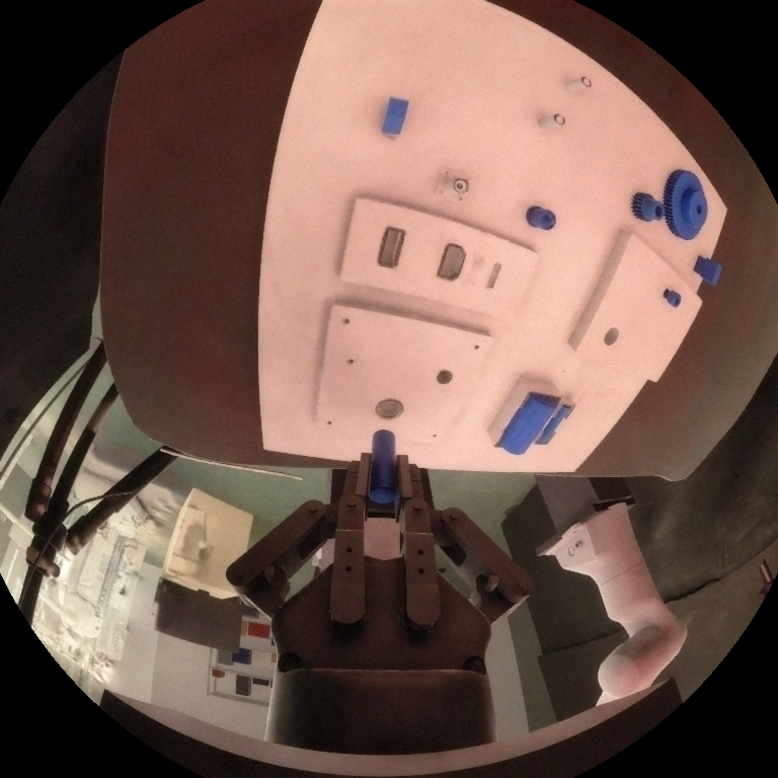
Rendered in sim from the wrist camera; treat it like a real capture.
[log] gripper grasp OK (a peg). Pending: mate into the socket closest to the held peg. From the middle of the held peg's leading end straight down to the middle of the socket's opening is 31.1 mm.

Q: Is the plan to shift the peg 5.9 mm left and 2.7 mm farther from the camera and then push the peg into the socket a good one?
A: Not yet. That move goes the wrong way. Tilt the peg's back end 4° right and 5° farther from the camera, pivoting on its leading end. Move the peg 5.9 mm right and 2.7 mm farther from the camera. Then push it straight in.
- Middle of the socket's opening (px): [389, 409]
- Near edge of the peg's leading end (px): [383, 429]
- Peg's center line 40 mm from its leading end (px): [382, 483]
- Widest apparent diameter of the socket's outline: 22 px
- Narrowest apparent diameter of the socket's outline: 16 px
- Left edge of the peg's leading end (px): [372, 438]
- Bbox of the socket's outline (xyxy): [378, 401, 400, 417]
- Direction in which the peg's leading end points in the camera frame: [0.00, -0.55, 0.83]
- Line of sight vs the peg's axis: 43°
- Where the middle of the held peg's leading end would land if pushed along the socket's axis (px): [381, 407]
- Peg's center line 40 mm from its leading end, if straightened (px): [387, 486]
